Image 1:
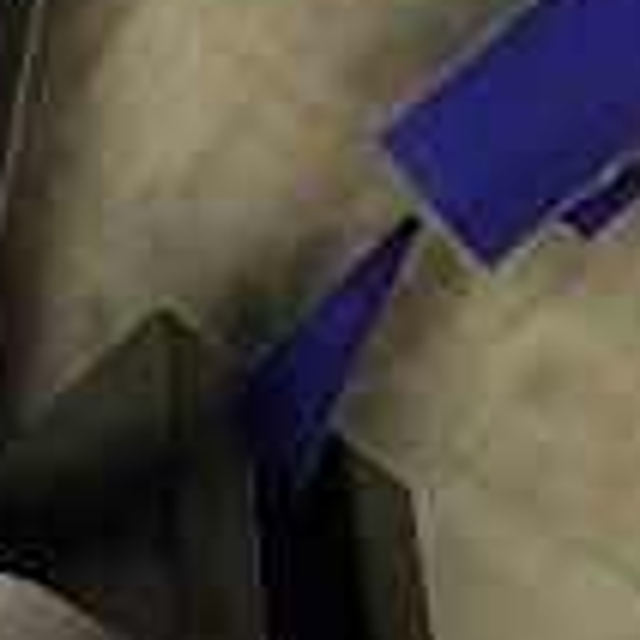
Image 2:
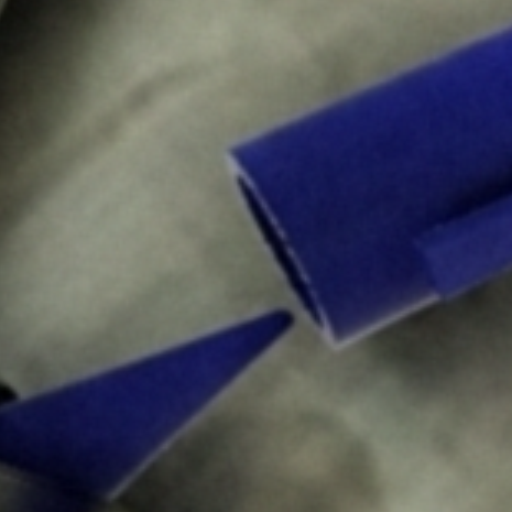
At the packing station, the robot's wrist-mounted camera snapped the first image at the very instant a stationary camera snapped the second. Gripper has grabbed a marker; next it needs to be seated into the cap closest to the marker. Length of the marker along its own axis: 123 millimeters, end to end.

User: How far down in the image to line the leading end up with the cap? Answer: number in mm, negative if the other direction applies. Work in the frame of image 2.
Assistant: -3

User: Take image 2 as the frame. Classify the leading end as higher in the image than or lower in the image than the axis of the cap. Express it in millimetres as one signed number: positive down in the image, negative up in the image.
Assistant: 3

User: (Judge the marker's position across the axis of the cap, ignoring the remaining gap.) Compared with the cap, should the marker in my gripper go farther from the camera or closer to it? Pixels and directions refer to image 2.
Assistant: It should go closer to the camera.

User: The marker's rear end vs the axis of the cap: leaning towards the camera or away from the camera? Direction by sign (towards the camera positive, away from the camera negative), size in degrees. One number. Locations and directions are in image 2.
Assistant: 12.0

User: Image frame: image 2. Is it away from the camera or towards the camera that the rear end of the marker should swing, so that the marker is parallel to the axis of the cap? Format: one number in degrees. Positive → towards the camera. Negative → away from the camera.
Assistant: -12.0

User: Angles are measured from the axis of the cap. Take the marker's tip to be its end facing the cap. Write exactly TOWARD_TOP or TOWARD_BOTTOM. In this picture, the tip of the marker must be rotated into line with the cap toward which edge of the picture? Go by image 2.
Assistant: TOWARD_BOTTOM
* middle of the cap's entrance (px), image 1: (430, 205)
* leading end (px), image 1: (417, 215)
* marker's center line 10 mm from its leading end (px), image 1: (329, 338)
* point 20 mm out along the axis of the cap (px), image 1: (198, 409)
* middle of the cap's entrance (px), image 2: (281, 253)
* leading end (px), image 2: (290, 314)
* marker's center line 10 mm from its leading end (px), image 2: (142, 405)
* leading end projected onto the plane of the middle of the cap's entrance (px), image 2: (307, 306)
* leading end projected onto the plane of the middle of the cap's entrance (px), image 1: (429, 204)

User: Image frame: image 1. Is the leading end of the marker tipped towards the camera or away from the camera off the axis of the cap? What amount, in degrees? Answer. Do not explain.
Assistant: 1.1° away
